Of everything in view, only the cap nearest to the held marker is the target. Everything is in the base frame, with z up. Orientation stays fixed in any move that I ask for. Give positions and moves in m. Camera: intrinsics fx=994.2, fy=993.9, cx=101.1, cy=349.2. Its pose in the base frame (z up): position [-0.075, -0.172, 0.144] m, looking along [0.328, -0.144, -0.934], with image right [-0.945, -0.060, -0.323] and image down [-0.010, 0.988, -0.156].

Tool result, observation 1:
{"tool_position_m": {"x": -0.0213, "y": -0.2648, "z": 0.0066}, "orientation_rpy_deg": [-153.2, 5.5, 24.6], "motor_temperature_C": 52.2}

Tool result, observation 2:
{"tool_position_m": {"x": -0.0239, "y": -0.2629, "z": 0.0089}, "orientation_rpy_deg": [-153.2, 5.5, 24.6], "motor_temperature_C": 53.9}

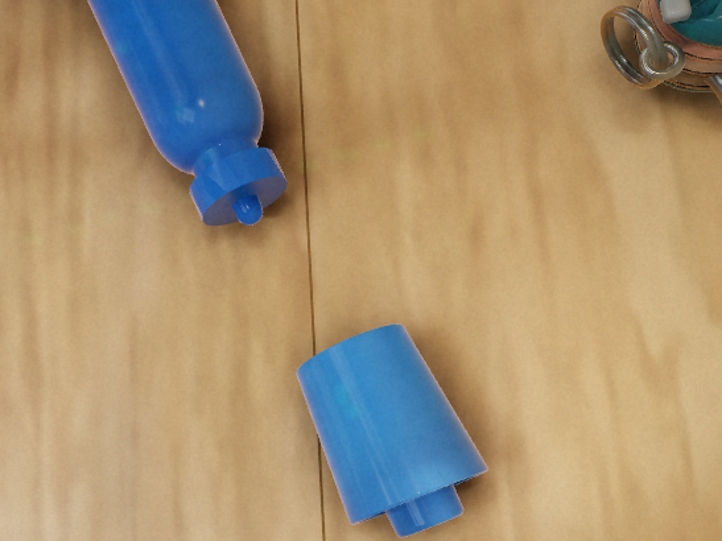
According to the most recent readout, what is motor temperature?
53.9 C
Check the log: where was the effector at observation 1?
{"x": -0.0213, "y": -0.2648, "z": 0.0066}
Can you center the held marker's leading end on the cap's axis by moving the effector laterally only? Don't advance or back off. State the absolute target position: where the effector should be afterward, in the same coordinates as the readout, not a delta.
{"x": -0.0278, "y": -0.2648, "z": 0.0094}
